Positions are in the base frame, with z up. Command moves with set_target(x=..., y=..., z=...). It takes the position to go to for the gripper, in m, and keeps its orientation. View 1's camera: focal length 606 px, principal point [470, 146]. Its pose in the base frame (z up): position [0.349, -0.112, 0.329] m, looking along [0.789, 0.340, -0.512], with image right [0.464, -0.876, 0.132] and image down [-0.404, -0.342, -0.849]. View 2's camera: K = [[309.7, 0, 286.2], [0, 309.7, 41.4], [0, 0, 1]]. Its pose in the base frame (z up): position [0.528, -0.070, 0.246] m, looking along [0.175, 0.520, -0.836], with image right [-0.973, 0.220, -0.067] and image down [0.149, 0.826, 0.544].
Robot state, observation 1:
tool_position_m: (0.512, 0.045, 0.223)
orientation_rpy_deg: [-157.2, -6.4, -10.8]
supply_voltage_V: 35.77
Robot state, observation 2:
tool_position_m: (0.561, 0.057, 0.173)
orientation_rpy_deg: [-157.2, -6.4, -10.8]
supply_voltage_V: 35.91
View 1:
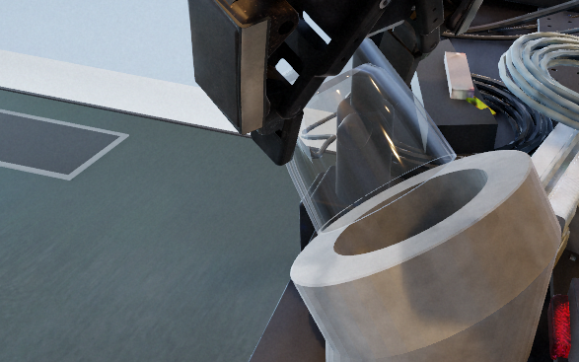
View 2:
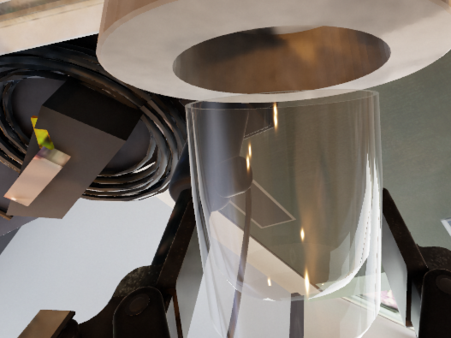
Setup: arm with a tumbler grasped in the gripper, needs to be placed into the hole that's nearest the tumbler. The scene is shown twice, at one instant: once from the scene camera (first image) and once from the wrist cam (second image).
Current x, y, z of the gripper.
(0.561, 0.057, 0.173)
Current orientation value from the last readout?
[-157.2, -6.4, -10.8]
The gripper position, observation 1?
(0.512, 0.045, 0.223)
